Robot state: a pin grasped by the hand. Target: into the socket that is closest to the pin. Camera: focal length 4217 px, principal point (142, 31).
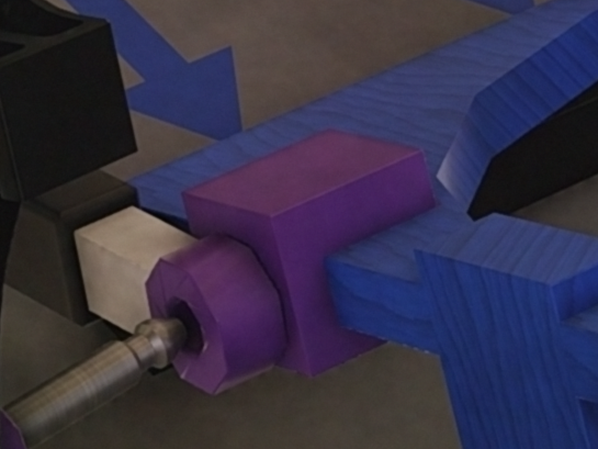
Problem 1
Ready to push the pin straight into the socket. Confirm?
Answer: No. Tilt the pin's rear end 5° up in the image and 4° farther from the camera, pivoting on its leading end. Then guide it straight in.

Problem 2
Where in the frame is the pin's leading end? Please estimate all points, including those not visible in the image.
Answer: (179, 328)

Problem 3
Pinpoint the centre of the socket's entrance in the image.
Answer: (185, 326)

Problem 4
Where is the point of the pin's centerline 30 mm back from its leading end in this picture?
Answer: (36, 416)

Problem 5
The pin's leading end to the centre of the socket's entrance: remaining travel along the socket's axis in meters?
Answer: 0.0011 m

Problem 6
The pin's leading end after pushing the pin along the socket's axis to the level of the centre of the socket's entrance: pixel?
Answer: (185, 325)

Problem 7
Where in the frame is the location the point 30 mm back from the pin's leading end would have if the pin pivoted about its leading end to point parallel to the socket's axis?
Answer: (23, 403)
